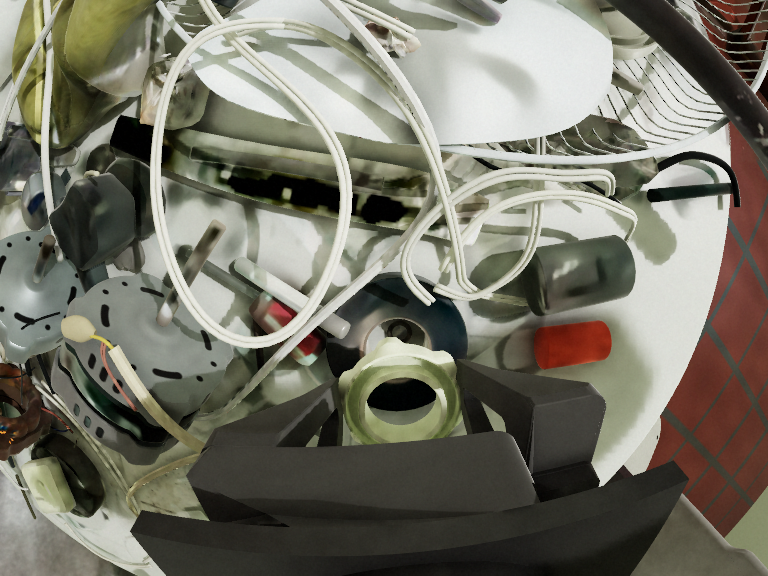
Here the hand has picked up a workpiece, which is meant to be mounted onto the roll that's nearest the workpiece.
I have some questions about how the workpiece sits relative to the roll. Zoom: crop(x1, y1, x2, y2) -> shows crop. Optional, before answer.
crop(280, 230, 560, 510)
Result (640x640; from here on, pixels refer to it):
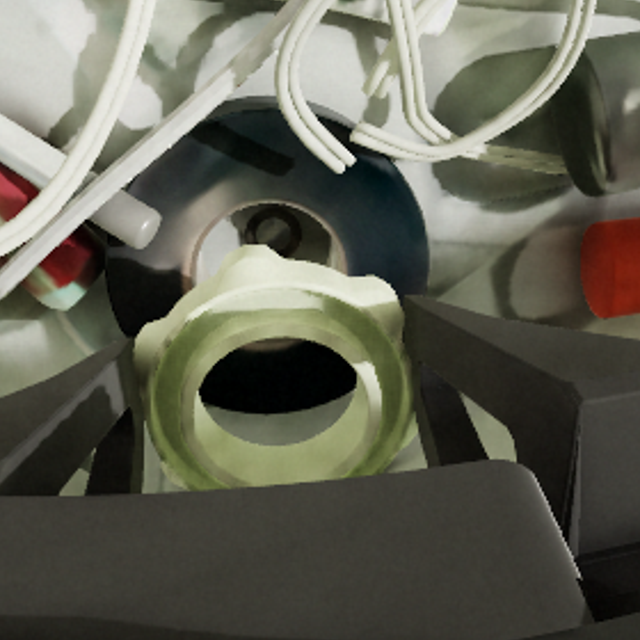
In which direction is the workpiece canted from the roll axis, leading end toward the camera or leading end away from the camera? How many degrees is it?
0°
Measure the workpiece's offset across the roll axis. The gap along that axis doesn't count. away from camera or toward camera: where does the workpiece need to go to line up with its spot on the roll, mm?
toward camera, 5.3 mm
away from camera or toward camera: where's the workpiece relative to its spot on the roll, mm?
away from camera, 5.3 mm
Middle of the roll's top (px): (269,273)
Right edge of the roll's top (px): (432,255)
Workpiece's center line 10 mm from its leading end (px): (279,403)
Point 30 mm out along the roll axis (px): (273,325)
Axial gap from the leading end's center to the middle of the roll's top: 42.8 mm
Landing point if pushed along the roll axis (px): (269,294)
